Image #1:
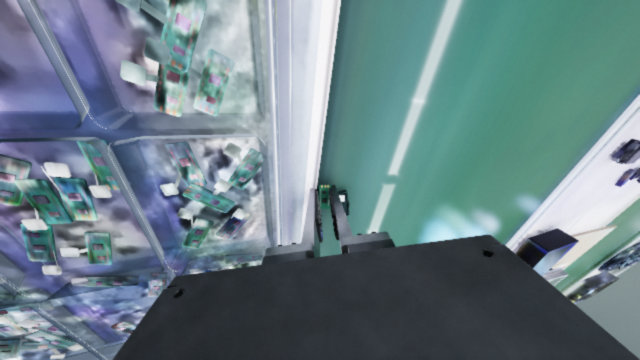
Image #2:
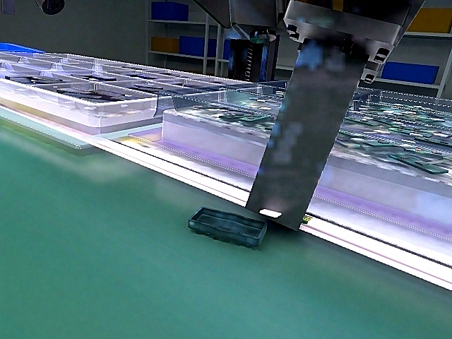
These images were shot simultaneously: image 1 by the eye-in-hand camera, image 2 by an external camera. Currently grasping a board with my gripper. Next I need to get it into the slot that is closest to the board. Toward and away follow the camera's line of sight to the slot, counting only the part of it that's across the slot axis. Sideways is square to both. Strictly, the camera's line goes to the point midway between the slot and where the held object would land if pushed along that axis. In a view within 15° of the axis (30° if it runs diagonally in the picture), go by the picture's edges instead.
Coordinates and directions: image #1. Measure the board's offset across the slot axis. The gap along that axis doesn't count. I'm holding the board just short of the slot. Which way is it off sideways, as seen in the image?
Left.

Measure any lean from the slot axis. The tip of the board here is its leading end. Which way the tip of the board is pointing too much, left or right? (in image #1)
It points too much to the right.

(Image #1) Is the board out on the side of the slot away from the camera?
No

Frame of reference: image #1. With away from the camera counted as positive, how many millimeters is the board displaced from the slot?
-23.4 mm
